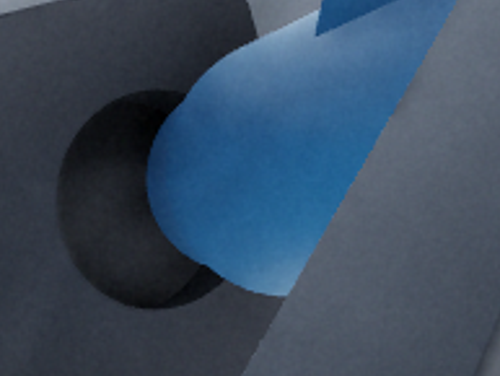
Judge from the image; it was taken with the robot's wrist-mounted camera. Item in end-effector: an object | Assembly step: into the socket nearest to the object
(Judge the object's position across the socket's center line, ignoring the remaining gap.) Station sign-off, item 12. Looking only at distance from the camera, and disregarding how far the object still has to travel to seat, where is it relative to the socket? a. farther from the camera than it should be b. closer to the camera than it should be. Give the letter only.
a

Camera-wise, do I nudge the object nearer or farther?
nearer

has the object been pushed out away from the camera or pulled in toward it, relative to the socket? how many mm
pushed out away from the camera, 9.0 mm

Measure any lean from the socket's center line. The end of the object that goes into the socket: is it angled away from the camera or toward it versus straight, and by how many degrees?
Away from the camera, 12.0°

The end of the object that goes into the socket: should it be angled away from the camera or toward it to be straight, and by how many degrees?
Toward the camera, 12.0°

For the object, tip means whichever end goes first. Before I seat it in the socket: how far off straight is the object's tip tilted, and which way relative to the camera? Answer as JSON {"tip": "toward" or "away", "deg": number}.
{"tip": "away", "deg": 12.0}
